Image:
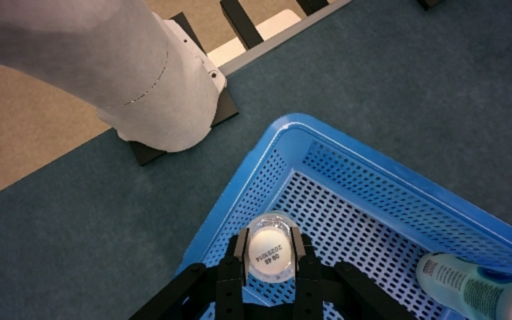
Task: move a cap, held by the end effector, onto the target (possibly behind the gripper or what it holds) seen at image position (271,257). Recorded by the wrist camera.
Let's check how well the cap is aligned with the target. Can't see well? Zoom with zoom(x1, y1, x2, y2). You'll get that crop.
zoom(220, 190, 330, 300)
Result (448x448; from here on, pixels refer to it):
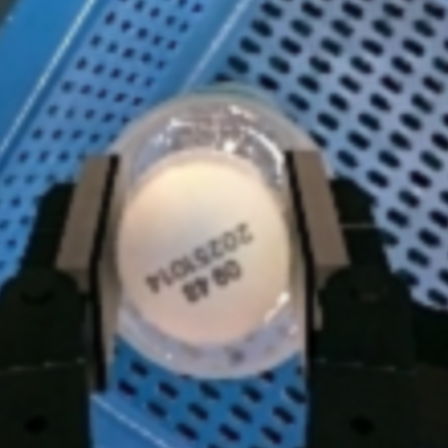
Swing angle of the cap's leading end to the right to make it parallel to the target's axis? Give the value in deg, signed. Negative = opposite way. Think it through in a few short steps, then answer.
Leading end at (204, 235)
10 mm back along its center line: (202, 246)
If it were straight, that would be at (202, 246)
The difference has a component of 0.6 px to the right
At about 5.93 px/mm, that's 0.6 / 5.93 = 0.1 mm
Its rear end leans asin(0.1 / 10) = 1° that way, so its leading end points to the left
Answer: 1
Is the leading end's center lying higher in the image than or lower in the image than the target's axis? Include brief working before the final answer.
Leading end at (204, 235), target at (208, 275)
Gap along the axis ≈ 4.6 mm
Pushed straight on, it lands at (205, 230)
Its miss has a component of 45.5 px toward the top of the picture
Scale that way ≈ 5.74 px/mm
Offset = 45.5 / 5.74 = 7.9 mm
Answer: Higher
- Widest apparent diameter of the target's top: 145 px
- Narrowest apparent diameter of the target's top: 135 px
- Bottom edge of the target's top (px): (208, 349)
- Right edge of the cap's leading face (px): (290, 236)
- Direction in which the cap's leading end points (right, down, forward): [0.08, 0.17, 0.98]
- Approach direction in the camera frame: [0.09, 0.17, 0.98]
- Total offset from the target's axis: 7.9 mm
